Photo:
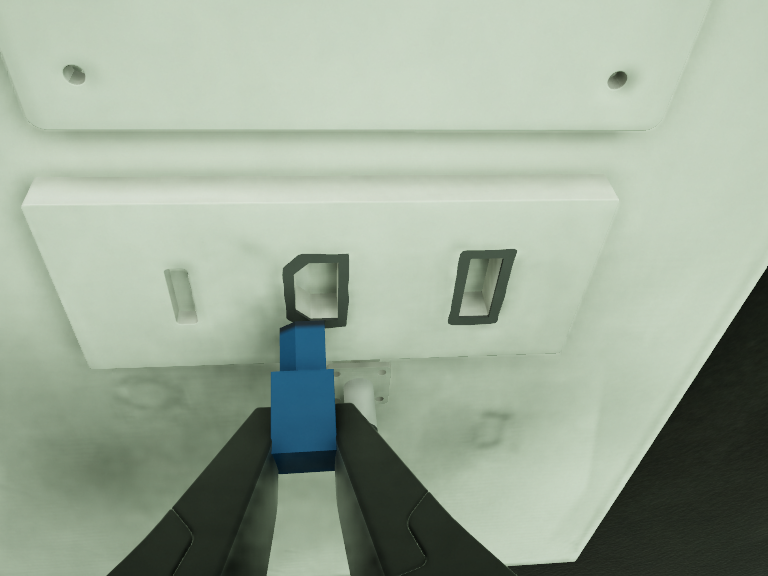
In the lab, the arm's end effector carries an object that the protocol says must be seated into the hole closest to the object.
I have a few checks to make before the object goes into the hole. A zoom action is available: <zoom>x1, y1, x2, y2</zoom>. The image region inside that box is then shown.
<zoom>130, 190, 420, 480</zoom>
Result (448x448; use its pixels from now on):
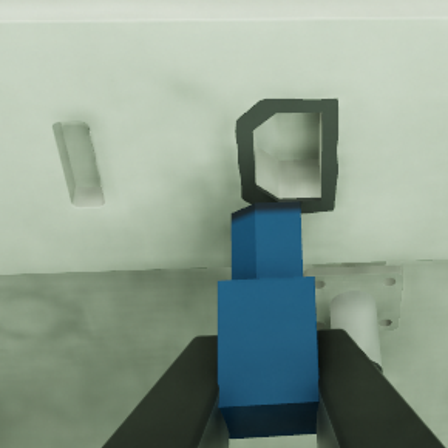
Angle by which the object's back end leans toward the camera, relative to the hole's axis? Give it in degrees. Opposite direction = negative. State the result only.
-19
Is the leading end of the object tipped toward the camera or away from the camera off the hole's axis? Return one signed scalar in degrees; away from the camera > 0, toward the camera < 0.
-19
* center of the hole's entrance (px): (288, 159)
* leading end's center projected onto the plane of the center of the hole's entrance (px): (267, 158)
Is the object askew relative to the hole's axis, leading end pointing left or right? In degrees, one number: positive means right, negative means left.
-1
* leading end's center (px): (267, 227)
